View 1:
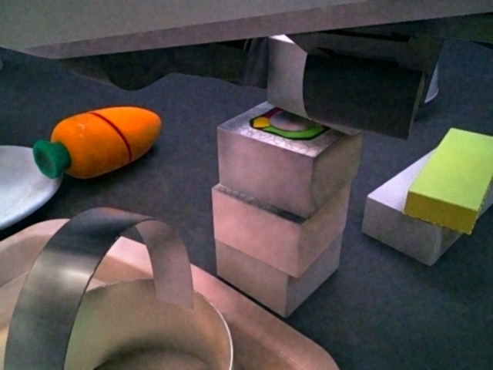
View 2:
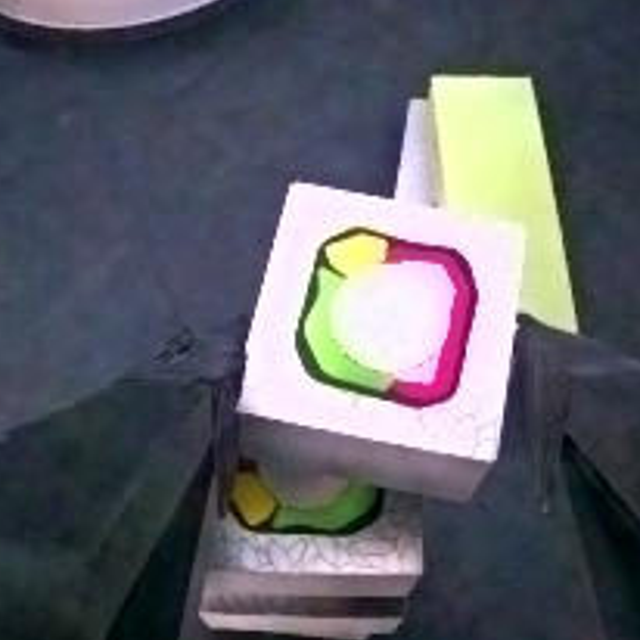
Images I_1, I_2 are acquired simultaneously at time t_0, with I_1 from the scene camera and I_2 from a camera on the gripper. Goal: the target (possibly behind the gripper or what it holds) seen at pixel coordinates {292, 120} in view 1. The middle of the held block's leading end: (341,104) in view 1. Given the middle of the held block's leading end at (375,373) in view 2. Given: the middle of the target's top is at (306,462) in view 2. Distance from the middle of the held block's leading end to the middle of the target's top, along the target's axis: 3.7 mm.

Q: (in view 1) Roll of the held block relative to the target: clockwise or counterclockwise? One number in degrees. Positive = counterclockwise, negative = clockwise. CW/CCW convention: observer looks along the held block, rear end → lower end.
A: -11.0
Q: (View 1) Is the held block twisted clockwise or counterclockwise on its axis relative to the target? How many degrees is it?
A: clockwise, 11.0°
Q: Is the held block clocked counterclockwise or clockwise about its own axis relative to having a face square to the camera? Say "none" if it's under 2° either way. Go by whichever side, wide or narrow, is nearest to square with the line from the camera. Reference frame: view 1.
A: clockwise
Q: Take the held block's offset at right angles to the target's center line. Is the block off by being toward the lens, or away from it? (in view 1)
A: Away from the lens, 7.6 mm.
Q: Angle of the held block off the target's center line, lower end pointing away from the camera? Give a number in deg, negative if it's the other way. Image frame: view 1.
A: 0.8
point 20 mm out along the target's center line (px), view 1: (295,62)
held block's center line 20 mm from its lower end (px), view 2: (385,322)
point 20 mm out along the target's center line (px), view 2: (306,421)
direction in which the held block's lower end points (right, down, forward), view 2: [-0.02, 0.50, 0.87]
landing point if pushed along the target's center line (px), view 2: (374,382)
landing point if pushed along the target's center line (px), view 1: (340,114)
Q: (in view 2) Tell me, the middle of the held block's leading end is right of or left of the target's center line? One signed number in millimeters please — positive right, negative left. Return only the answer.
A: 9.8
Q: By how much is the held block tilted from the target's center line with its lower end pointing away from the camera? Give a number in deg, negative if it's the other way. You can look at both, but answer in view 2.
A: 0.8
